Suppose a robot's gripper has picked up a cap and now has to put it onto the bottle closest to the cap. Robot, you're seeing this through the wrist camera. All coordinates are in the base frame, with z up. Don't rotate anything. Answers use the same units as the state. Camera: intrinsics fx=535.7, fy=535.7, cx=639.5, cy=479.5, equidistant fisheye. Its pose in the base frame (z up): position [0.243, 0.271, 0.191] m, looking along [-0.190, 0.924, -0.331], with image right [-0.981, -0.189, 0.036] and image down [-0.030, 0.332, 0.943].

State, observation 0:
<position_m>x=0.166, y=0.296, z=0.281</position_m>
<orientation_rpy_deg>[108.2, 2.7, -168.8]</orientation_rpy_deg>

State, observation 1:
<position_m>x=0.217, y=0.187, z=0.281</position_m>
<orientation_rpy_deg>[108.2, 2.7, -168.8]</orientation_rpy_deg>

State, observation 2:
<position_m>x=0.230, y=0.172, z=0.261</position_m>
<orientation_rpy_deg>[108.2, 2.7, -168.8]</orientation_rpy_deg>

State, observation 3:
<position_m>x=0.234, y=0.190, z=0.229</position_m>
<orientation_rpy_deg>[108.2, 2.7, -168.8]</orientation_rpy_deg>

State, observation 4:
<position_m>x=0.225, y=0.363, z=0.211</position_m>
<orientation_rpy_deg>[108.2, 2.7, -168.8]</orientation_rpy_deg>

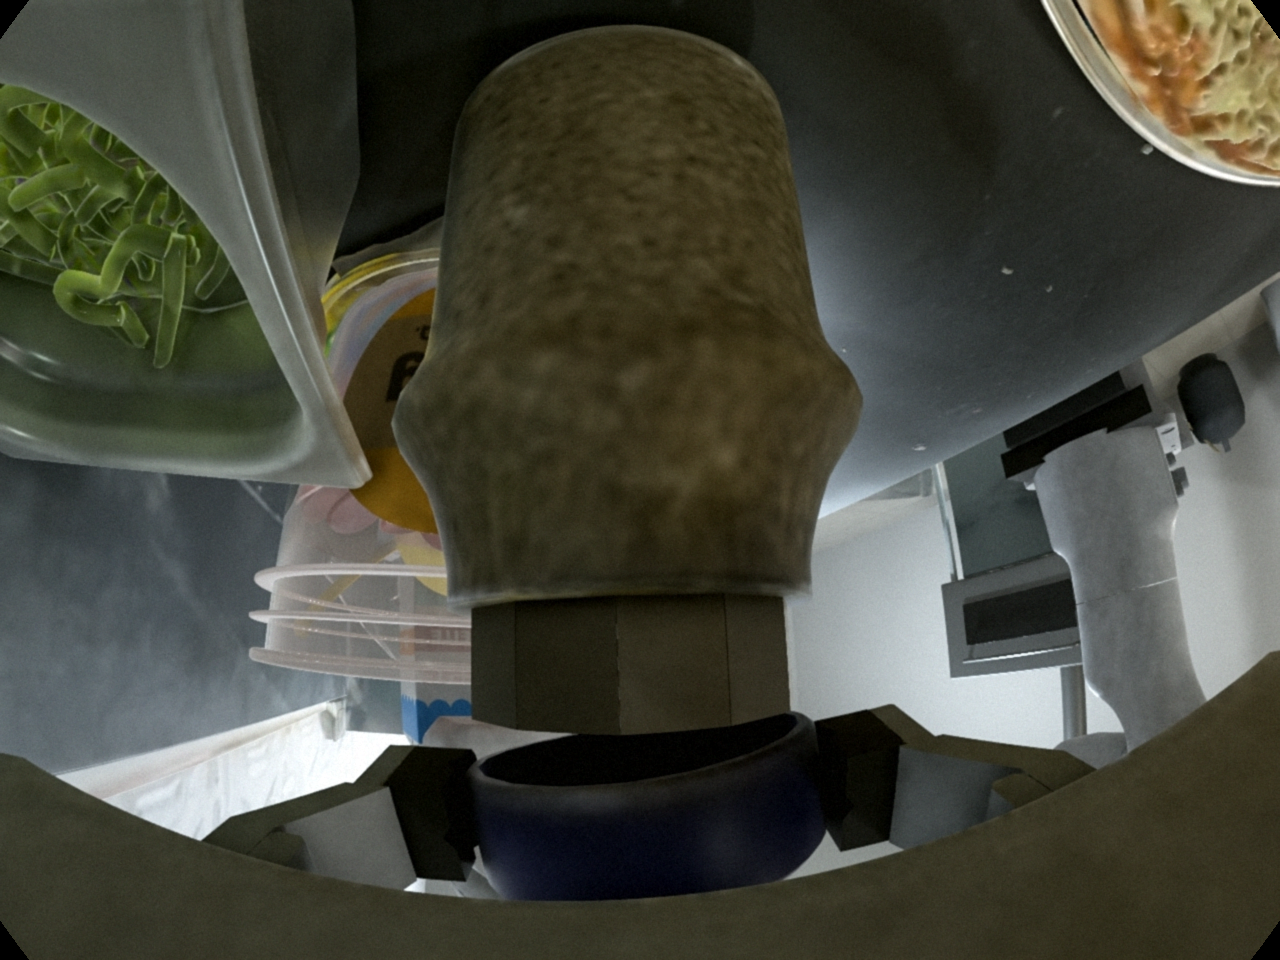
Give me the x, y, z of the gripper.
x=0.225, y=0.363, z=0.211
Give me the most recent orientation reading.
[108.2, 2.7, -168.8]
